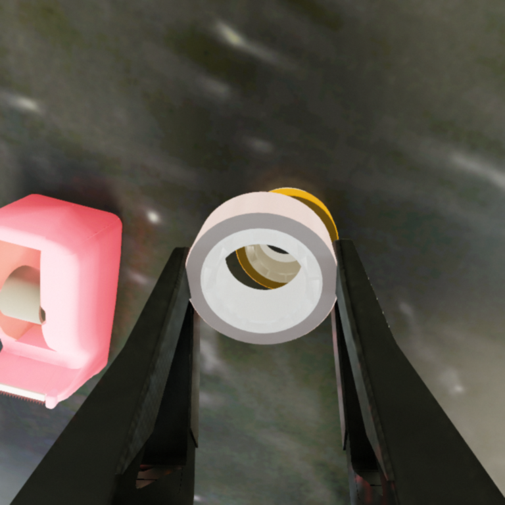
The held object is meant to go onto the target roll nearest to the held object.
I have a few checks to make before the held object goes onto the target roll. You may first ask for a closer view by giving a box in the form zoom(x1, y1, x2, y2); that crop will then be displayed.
zoom(170, 50, 440, 320)
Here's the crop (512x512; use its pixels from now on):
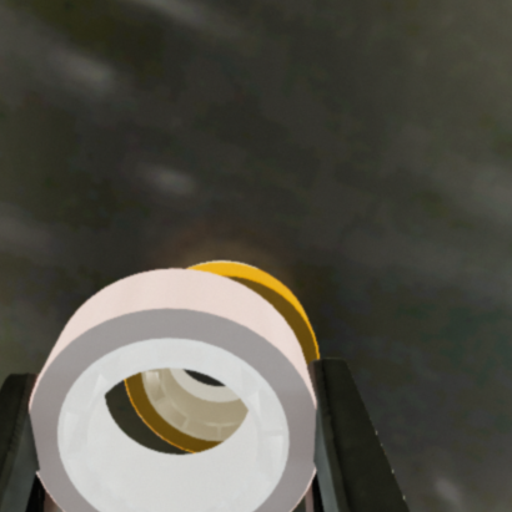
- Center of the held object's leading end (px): [177, 392]
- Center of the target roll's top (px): [220, 370]
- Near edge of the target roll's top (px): [229, 273]
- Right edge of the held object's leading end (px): [306, 401]
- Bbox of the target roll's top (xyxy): [122, 273, 319, 457]
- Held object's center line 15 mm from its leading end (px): [172, 437]
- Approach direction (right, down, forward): [0.09, -0.37, 0.93]
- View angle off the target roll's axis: 20 degrees
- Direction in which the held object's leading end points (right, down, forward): [0.08, -0.45, 0.89]
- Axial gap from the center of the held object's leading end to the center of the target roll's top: 31.6 mm
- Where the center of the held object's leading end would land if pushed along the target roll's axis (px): [186, 336]
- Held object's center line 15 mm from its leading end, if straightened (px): [171, 429]
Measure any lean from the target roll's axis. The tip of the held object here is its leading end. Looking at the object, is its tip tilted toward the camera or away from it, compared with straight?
toward
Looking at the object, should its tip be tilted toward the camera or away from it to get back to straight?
away
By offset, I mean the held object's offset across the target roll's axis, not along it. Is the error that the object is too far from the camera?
No
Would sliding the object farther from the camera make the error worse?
No
